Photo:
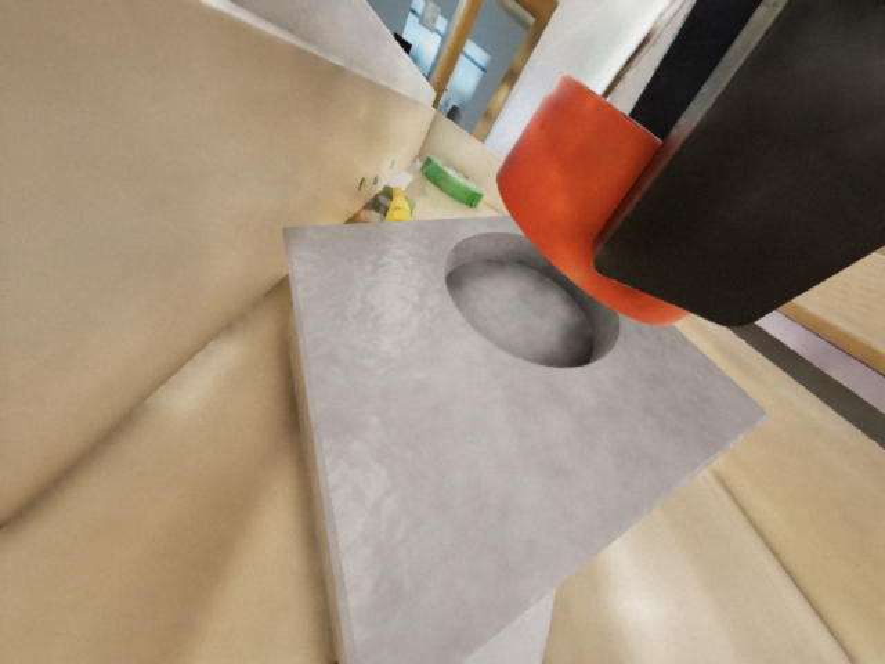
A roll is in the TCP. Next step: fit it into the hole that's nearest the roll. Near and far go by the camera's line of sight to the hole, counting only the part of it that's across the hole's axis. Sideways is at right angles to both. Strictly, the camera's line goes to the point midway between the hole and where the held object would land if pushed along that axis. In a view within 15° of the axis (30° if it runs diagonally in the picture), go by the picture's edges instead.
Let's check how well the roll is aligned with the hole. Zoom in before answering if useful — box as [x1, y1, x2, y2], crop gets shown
[410, 90, 840, 520]
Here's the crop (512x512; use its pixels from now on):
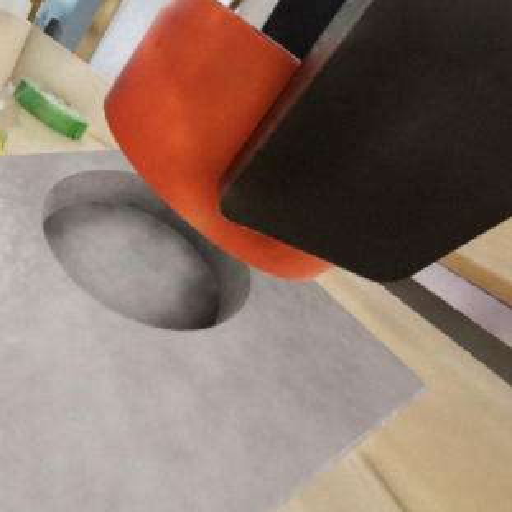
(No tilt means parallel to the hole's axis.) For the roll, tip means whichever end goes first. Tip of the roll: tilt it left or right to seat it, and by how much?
Right by 11°
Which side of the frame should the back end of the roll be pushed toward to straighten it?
Left
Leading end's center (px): (211, 175)
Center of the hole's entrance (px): (146, 234)
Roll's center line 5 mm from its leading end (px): (232, 153)
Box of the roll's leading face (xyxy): [101, 93, 316, 283]
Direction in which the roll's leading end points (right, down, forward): [-0.42, 0.55, 0.73]
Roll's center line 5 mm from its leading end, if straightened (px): (227, 151)
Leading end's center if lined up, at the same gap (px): (187, 168)
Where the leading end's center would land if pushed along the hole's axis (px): (165, 239)
